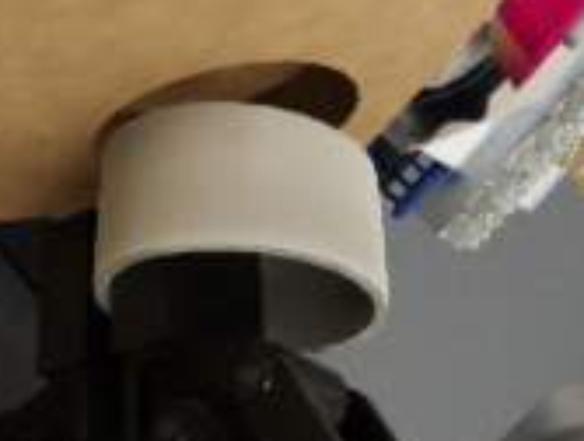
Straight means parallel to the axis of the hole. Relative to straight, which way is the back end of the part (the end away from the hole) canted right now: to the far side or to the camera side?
Camera side
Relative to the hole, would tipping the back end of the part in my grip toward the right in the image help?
Yes
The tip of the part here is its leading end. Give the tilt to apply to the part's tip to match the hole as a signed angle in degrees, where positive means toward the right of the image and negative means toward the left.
-14.9°
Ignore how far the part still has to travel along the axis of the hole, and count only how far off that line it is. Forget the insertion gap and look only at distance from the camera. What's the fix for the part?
Move it toward the camera.
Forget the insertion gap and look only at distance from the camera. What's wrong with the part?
Too far from the camera.
